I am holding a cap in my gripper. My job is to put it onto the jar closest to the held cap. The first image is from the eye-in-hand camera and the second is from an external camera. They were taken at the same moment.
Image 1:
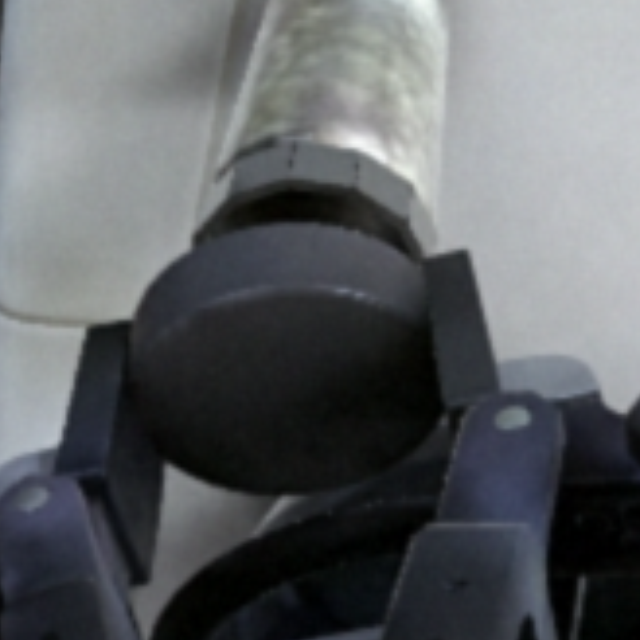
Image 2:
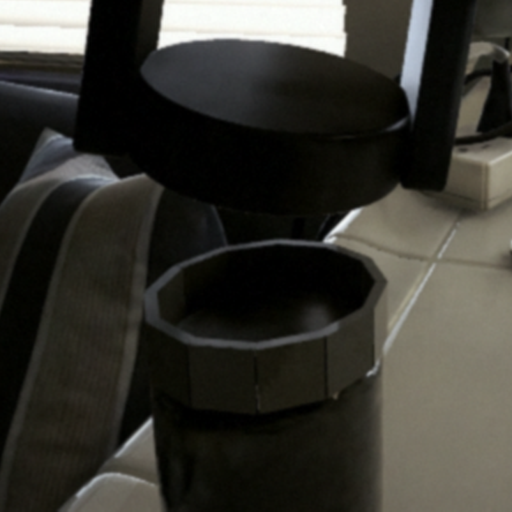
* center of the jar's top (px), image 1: [309, 278]
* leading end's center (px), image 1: [286, 336]
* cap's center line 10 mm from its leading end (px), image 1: [291, 387]
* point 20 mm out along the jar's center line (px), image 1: [293, 364]
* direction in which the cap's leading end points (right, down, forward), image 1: [-0.06, -0.52, 0.85]
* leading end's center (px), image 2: [270, 152]
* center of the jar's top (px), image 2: [268, 285]
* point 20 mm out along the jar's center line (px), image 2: [263, 172]
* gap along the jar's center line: 21 mm
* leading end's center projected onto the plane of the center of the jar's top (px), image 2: [275, 267]
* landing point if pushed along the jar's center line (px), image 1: [305, 245]
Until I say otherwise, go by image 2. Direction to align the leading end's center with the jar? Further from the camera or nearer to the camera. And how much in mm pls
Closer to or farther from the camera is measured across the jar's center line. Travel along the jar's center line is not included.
nearer, 7 mm
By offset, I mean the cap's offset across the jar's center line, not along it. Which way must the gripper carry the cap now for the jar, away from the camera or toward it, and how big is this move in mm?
Toward the camera, 7 mm.
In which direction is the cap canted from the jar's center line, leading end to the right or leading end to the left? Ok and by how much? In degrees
left, 10°
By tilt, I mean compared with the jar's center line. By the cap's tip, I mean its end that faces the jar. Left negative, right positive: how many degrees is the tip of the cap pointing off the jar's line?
-10°
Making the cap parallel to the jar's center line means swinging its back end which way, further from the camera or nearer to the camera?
further
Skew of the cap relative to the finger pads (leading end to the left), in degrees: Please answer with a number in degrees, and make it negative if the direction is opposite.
0
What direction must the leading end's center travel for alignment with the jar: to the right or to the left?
left
